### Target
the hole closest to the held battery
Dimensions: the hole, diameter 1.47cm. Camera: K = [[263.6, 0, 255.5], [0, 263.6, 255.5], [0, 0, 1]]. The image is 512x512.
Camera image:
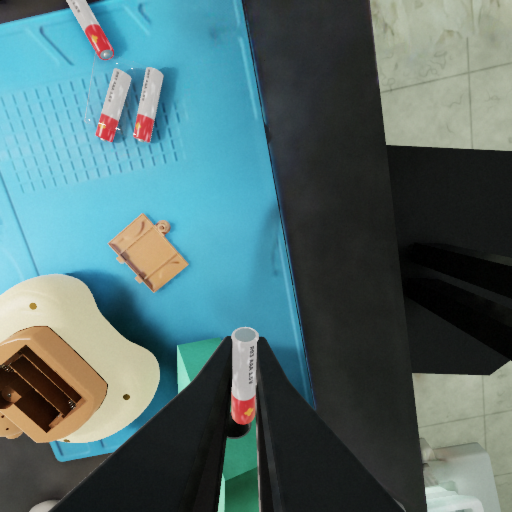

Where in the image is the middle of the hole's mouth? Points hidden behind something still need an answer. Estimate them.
(234, 424)
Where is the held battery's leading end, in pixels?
(243, 415)
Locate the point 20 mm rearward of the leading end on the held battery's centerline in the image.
(244, 381)
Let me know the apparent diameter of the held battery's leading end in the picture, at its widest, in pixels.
23
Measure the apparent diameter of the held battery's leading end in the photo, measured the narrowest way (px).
21
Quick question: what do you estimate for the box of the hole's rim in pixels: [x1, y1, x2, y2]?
[219, 412, 249, 437]
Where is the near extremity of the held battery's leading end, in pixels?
(243, 426)
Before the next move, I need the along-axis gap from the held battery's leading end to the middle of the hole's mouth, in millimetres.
13.7
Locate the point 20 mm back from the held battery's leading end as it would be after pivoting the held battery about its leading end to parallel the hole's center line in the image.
(244, 375)
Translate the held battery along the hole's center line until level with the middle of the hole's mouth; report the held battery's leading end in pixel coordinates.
(242, 441)
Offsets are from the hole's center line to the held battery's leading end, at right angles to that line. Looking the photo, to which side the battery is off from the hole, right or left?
Right
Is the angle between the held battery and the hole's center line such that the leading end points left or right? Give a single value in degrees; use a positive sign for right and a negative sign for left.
1
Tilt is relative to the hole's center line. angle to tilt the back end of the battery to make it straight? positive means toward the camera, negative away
-11°
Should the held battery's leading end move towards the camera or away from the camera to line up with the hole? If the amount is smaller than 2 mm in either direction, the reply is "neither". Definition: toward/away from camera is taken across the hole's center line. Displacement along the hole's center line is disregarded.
Away
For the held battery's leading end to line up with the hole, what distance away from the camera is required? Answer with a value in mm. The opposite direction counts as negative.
9.5
